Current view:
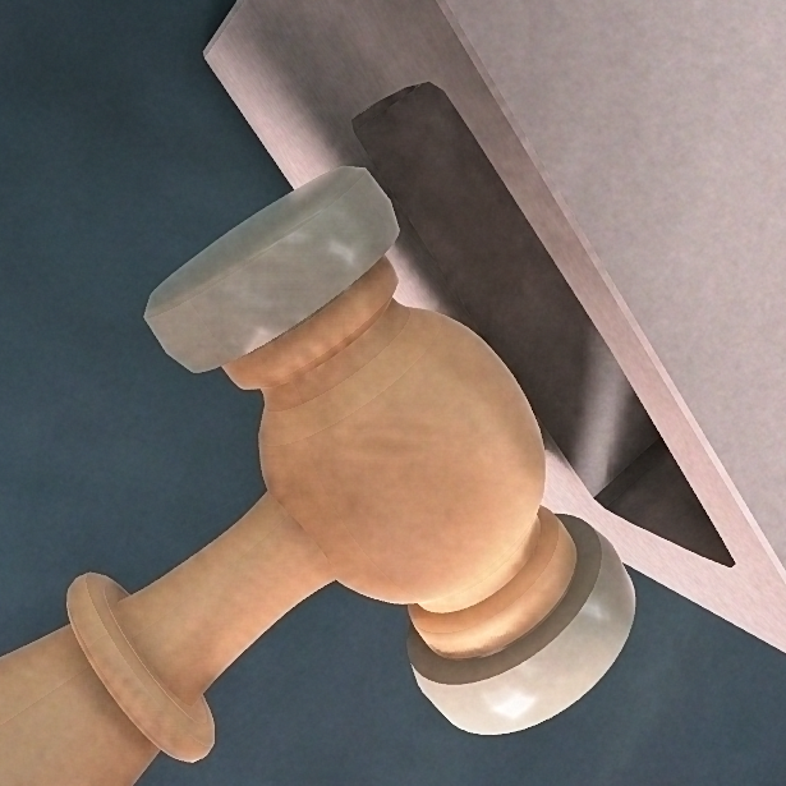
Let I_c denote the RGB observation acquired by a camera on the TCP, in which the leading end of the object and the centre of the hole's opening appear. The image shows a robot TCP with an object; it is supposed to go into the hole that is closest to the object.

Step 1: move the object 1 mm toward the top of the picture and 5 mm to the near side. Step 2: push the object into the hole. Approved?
Yes. It's already straight, so go ahead.
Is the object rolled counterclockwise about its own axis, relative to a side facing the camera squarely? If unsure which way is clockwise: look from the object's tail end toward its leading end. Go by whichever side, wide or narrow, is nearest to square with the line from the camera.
no
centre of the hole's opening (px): x=533, y=334
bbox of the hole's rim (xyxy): [341, 70, 751, 580]
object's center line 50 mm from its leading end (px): x=206, y=611
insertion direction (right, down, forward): [0.76, -0.59, 0.27]
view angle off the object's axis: 73.6°
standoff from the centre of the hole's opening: 5 mm
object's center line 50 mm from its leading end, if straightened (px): x=208, y=614
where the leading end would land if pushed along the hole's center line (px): x=528, y=348
